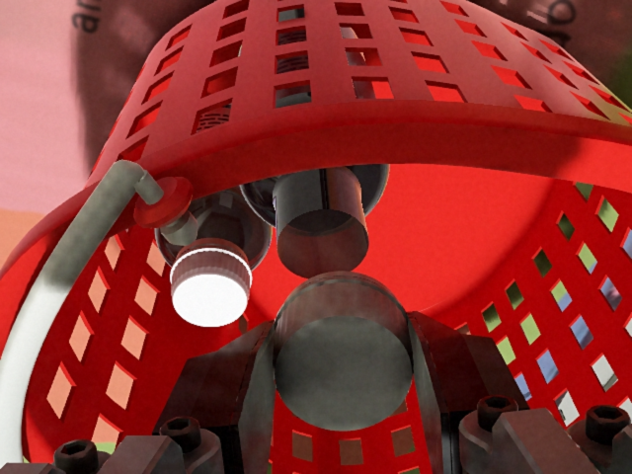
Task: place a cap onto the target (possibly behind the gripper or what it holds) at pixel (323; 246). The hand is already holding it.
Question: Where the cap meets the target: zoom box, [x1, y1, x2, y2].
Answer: [190, 80, 550, 440]
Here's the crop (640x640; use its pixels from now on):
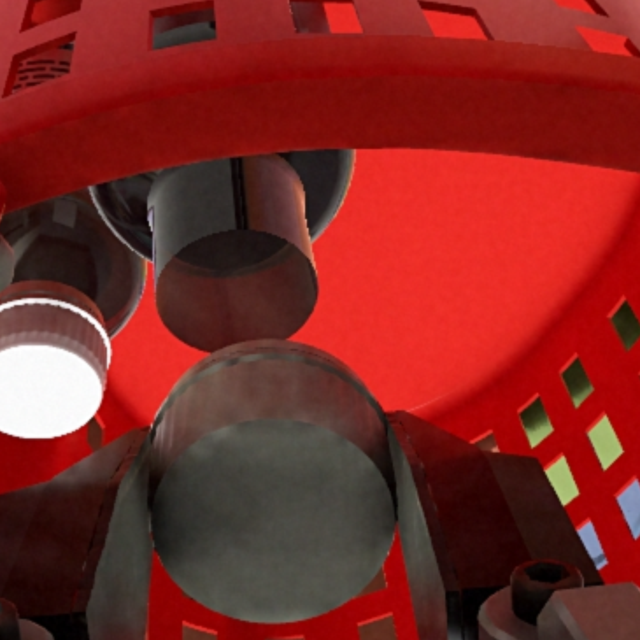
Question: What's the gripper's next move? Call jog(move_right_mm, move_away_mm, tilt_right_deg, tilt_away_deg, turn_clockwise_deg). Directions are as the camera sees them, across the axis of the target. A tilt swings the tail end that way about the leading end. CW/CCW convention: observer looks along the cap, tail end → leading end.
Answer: jog(-1.7, -8.4, 3, 16, 0)
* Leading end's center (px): [269, 439]
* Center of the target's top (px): [237, 294]
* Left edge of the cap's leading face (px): [156, 450]
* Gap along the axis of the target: 1.87 cm
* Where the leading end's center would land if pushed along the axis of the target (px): [255, 339]
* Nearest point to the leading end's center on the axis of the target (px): [249, 393]
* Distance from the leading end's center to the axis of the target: 0.86 cm
